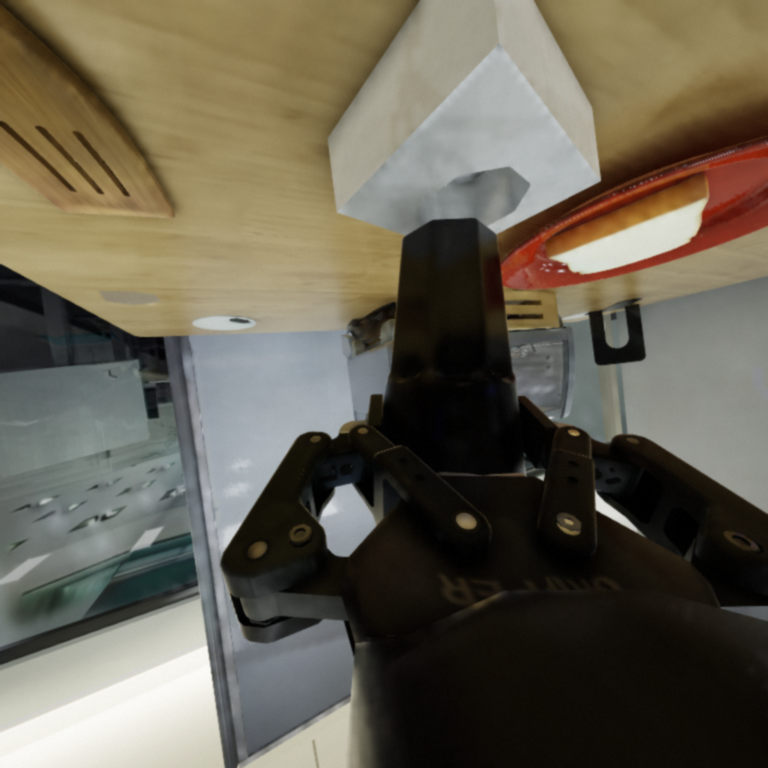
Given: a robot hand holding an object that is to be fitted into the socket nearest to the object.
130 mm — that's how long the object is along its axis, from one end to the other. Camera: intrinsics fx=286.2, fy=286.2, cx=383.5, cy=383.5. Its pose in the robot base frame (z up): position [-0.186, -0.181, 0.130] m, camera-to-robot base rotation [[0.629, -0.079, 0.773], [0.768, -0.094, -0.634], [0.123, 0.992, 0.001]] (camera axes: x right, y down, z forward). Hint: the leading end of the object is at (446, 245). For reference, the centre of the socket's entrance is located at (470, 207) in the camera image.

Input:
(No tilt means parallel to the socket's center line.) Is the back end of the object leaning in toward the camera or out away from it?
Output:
toward
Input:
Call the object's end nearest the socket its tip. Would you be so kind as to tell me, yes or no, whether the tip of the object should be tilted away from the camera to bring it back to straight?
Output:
No
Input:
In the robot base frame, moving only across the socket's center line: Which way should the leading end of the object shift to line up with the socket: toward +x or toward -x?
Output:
+x
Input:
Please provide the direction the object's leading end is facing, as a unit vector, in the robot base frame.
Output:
[0.13, 0.06, -0.99]
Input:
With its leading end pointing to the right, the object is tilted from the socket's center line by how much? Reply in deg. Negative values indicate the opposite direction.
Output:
6
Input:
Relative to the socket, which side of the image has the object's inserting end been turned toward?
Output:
Right
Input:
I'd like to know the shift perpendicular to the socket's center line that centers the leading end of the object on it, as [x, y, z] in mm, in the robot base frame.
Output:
[6.6, 13.6, 0.0]
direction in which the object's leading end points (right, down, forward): [0.01, -1.00, 0.06]
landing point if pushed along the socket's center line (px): (442, 214)
